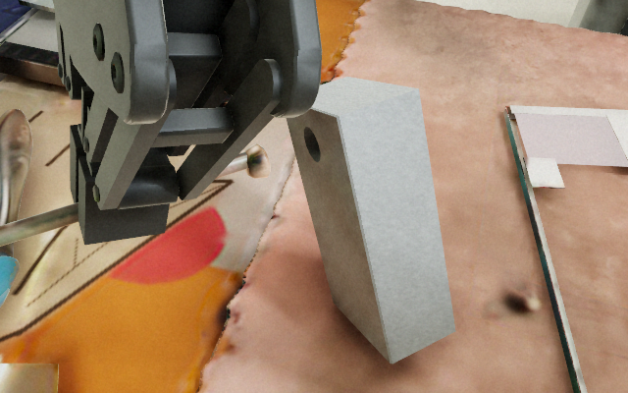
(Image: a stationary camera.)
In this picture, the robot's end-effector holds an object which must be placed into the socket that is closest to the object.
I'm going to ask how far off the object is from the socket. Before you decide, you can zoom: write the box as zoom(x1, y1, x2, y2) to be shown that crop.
zoom(190, 30, 370, 210)
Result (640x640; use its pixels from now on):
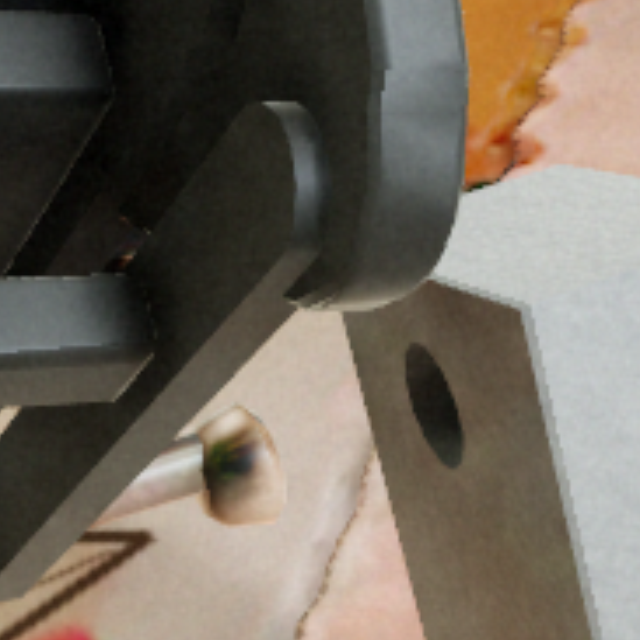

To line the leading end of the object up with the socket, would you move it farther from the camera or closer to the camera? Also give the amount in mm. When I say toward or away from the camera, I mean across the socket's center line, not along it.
8.9 mm farther

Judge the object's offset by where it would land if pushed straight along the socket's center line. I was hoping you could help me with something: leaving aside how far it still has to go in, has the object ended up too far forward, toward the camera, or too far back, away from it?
forward

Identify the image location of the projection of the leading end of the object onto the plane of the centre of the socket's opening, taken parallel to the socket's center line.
(466, 388)

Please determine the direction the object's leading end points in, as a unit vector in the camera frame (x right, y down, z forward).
[0.90, -0.31, 0.32]

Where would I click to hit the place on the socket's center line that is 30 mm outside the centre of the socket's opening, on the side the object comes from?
(81, 531)

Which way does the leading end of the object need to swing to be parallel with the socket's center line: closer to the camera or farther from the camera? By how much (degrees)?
1° closer

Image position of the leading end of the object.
(268, 458)

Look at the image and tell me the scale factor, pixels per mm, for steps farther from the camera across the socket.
3.9

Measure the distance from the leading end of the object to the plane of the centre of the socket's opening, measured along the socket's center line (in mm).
16.4

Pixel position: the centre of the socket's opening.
(433, 406)

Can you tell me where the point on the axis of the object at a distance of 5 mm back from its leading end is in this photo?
(205, 478)
